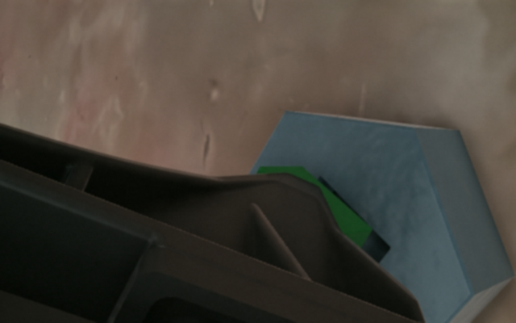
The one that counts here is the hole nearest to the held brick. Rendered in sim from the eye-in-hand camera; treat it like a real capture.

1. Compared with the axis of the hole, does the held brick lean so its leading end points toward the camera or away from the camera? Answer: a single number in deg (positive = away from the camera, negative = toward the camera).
-1
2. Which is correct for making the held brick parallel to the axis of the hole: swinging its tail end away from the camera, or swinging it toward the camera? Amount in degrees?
toward, 1°
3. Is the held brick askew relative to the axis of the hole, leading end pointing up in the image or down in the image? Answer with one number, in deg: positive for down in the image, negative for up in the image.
1
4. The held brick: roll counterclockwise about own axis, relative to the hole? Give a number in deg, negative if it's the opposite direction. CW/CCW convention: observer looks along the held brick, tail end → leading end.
5
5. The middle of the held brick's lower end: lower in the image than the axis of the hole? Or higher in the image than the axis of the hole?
higher
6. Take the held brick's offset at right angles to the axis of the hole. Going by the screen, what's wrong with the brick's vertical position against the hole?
It's high
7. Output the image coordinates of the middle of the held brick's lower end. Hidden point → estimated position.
(312, 236)
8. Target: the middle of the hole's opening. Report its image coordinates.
(326, 247)
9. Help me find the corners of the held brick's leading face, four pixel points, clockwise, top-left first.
(301, 165), (373, 228), (322, 310), (260, 243)
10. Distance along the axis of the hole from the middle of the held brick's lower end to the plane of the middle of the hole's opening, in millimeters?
6.9 mm
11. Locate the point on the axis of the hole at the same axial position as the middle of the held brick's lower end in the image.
(313, 250)
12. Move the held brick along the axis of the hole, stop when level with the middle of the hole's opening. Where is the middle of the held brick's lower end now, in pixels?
(325, 234)
